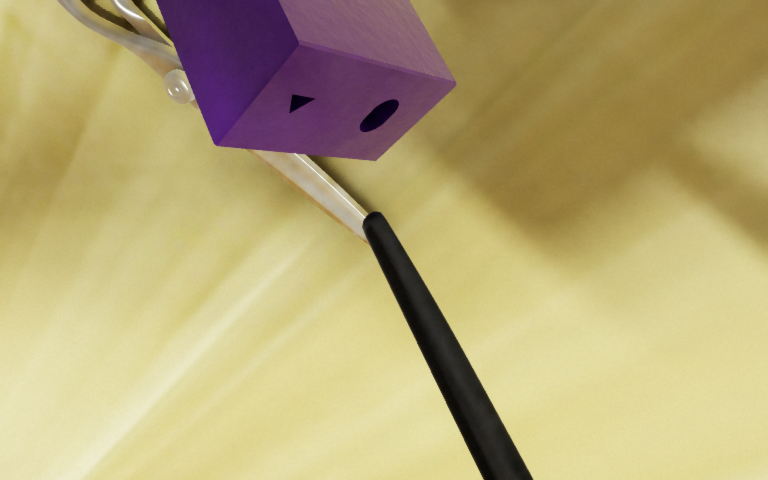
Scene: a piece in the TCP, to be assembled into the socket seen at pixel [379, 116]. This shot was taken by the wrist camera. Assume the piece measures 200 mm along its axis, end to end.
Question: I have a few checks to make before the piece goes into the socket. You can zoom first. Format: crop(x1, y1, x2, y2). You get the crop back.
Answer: crop(30, 10, 500, 480)
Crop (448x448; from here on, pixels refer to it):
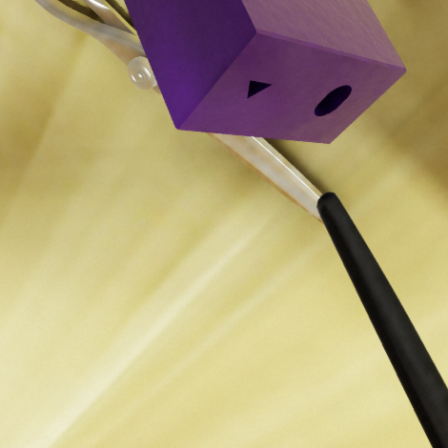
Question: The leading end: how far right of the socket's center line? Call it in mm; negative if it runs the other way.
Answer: -7.9
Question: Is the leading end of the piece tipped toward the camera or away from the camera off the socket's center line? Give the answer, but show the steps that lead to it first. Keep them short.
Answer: If it were straight, the piece would be seen about 69° from end-on
It's seen about 66° from end-on
Its rear end leans 69 - 66 = 3° toward the camera, so its leading end points away from the camera
=> Away
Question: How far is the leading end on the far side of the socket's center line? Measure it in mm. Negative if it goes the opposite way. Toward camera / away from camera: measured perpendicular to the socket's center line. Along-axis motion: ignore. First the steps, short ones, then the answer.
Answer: Leading end at [323, 195], socket at [332, 101]
Gap along the axis ≈ 11.1 mm
Pushed straight in, it lands at [296, 138]
Its miss has a component of 17.3 px away from the camera
Scale that way ≈ 2.96 px/mm
Offset = 17.3 / 2.96 = 5.8 mm
=> 5.8
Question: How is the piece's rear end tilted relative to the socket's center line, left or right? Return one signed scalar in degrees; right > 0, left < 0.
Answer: 2
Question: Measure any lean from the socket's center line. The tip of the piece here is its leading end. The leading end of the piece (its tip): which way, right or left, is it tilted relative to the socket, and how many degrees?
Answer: Left, 2°
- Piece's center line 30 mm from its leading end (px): [413, 367]
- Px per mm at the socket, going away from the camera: 3.1
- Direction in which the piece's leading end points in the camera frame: [-0.44, -0.82, 0.37]
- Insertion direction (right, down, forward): [-0.41, -0.85, 0.32]
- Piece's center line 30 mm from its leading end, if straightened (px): [407, 371]
